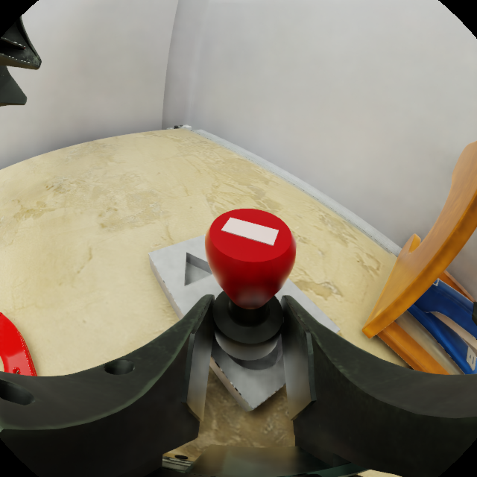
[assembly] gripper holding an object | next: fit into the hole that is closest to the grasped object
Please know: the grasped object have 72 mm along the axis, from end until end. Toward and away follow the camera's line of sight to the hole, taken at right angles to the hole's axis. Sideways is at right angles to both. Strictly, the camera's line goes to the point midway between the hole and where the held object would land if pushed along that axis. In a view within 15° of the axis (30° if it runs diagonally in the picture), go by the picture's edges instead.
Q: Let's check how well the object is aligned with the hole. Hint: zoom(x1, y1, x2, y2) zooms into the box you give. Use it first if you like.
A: zoom(190, 230, 410, 450)
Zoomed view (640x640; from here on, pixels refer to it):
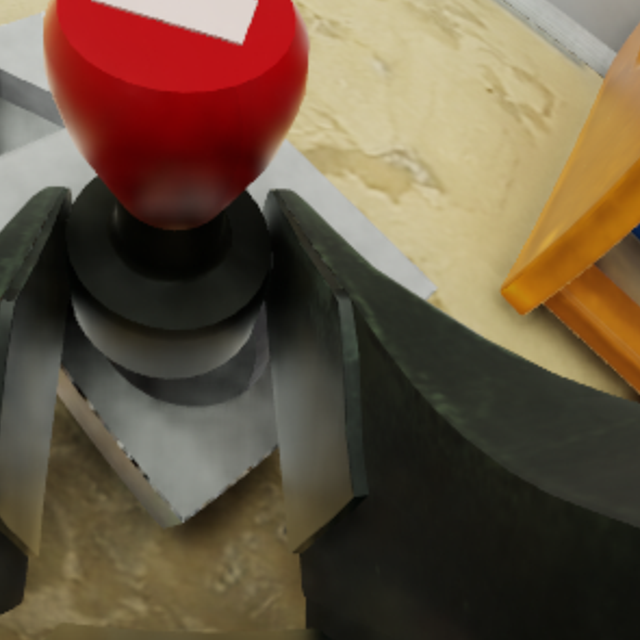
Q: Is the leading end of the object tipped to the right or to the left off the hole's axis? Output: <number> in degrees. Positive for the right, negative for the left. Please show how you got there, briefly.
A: Leading end at (163, 292)
50 mm back along its center line: (162, 129)
If it were straight, that would be at (236, 140)
The difference has a component of 69.8 px to the left
At about 7.1 px/mm, that's 69.8 / 7.1 = 9.8 mm
Its rear end leans asin(9.8 / 50) = 11° that way, so its leading end points to the right
Answer: 11
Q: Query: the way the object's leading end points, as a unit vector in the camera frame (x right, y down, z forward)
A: [0.03, 0.78, 0.62]
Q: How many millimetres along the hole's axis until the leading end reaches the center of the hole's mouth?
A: 4.9 mm
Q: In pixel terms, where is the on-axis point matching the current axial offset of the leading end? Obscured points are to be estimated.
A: (189, 306)
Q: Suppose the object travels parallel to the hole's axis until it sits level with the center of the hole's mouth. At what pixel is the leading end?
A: (158, 302)
